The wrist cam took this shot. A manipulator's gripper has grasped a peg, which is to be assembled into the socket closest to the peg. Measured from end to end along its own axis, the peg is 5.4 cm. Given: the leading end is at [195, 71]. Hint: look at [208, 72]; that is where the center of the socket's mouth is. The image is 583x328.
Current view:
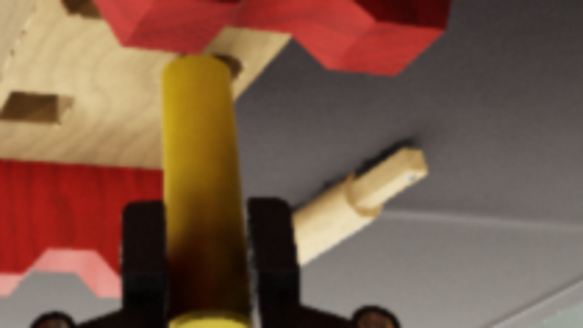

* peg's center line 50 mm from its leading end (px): [209, 310]
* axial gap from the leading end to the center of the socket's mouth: 1.5 mm
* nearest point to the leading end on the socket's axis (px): [209, 78]
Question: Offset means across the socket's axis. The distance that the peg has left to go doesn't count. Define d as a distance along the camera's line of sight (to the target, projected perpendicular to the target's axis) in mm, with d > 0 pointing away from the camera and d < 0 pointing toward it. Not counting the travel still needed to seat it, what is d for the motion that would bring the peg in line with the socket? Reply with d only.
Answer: 4.2
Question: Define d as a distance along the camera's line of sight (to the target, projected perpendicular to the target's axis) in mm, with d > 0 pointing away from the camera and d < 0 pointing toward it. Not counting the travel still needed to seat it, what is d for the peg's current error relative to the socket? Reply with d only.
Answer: -4.2
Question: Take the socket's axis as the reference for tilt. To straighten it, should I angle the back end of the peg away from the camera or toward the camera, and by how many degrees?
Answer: Away from the camera, 7 degrees
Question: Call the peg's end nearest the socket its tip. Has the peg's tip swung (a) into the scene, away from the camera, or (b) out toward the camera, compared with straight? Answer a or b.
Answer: a
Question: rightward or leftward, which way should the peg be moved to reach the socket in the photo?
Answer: rightward
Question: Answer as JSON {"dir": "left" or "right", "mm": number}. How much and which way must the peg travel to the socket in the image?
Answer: {"dir": "right", "mm": 2.9}
